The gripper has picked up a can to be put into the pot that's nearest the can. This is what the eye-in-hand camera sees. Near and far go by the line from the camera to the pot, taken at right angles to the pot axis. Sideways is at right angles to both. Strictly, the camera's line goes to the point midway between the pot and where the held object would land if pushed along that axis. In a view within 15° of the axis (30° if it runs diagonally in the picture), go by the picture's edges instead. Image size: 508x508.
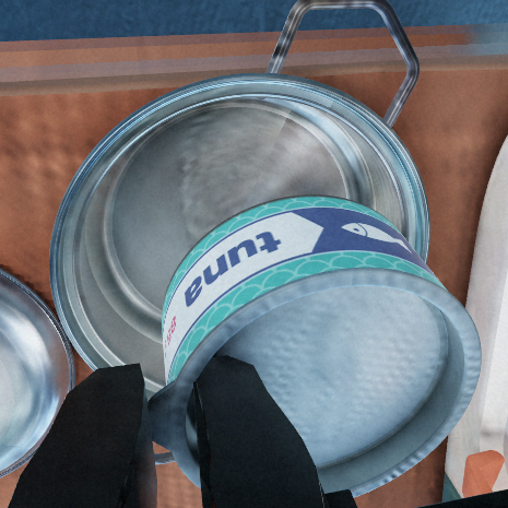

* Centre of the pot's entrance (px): (255, 271)
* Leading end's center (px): (293, 310)
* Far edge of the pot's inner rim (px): (314, 395)
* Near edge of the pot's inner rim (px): (173, 99)
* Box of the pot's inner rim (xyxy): [59, 84, 425, 416]
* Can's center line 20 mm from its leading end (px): (316, 365)
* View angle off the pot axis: 31°
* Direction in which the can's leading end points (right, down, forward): [-0.23, -0.49, 0.84]
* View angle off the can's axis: 41°
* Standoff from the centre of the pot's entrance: 13.4 mm
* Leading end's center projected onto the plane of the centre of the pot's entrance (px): (280, 283)
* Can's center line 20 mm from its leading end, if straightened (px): (317, 358)
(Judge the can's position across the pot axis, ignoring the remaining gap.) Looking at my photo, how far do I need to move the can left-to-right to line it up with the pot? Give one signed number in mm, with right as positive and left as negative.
-4.5 mm
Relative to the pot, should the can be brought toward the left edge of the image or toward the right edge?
It should be brought toward the left edge.
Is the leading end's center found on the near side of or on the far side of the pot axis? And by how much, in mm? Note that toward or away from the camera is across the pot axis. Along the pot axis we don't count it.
7.0 mm to the far side
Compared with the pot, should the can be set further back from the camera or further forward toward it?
Further forward
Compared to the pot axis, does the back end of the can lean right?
No
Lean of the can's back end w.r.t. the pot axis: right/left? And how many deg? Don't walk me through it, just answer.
3° left
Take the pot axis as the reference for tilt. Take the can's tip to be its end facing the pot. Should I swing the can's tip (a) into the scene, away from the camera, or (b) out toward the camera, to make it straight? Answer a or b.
a
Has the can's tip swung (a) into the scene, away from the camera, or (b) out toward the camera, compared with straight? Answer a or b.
b
